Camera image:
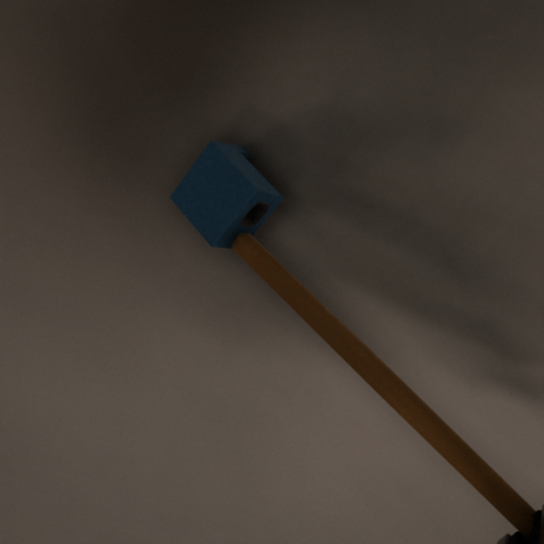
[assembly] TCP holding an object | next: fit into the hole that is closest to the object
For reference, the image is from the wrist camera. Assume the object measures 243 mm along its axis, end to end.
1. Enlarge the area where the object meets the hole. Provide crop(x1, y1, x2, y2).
crop(180, 170, 300, 290)
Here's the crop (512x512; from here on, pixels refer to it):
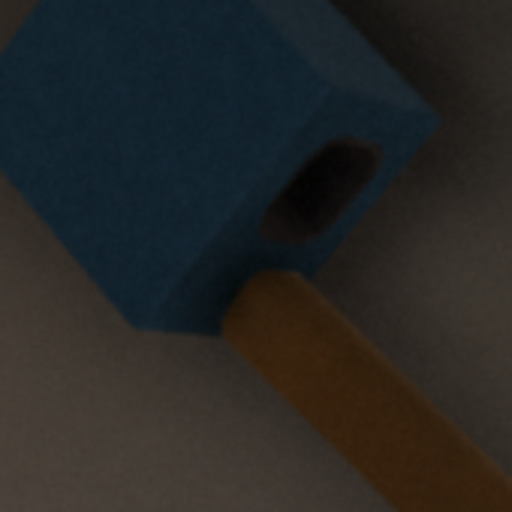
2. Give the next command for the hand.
Swing the object's rear end 4° to the left, pivoting on its leading end. Shift the object 9.2 mm to the right and 3.2 mm nearer to the camera. Then slide it straight in.
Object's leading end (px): (254, 298)
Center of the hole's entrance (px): (321, 191)
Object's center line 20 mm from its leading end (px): (432, 473)
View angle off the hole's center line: 64°
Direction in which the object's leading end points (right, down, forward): [-0.67, -0.66, 0.33]
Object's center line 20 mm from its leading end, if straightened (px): (417, 486)
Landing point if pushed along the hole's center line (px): (243, 286)
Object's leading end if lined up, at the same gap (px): (332, 203)
